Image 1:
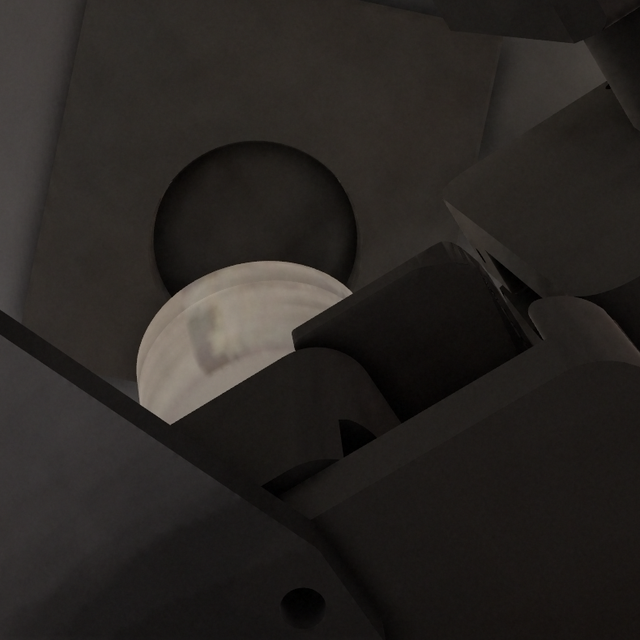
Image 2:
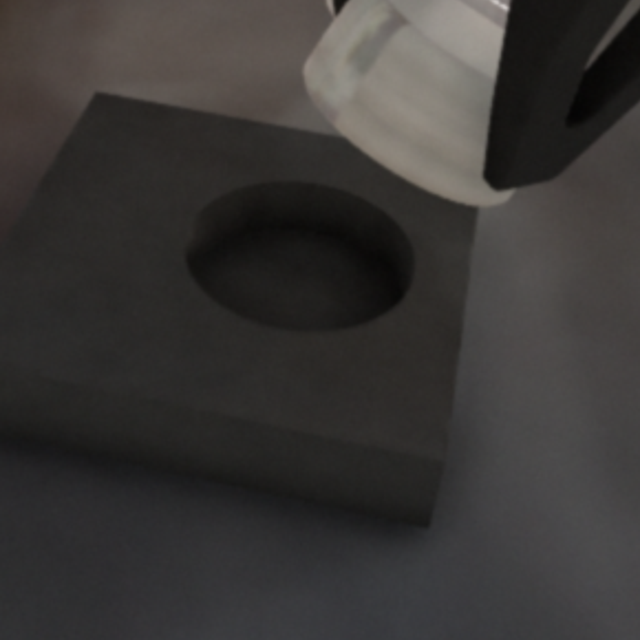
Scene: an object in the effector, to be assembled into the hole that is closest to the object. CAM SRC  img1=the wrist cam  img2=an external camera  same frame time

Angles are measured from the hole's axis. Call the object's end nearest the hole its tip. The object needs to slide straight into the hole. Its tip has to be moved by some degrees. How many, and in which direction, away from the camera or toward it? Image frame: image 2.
12 degrees, away from the camera.
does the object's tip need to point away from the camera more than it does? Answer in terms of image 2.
yes
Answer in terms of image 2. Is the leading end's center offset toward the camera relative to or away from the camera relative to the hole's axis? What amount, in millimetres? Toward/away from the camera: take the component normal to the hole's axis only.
Away, 2 mm
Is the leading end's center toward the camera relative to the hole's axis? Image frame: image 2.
No
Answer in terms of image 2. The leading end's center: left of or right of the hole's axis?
Right
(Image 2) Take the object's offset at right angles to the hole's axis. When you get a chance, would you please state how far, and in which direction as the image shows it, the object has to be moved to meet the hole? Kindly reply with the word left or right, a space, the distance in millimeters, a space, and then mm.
left 15 mm
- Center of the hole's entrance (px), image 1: (255, 247)
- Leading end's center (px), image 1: (256, 357)
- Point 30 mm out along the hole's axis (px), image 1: (256, 271)
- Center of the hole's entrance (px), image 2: (300, 251)
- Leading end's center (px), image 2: (405, 132)
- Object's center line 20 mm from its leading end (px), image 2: (468, 37)
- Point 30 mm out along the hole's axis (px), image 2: (316, 115)
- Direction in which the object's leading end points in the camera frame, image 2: [-0.49, 0.77, 0.41]
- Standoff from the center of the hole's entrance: 28 mm
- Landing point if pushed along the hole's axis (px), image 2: (383, 256)
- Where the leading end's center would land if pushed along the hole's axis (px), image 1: (255, 324)
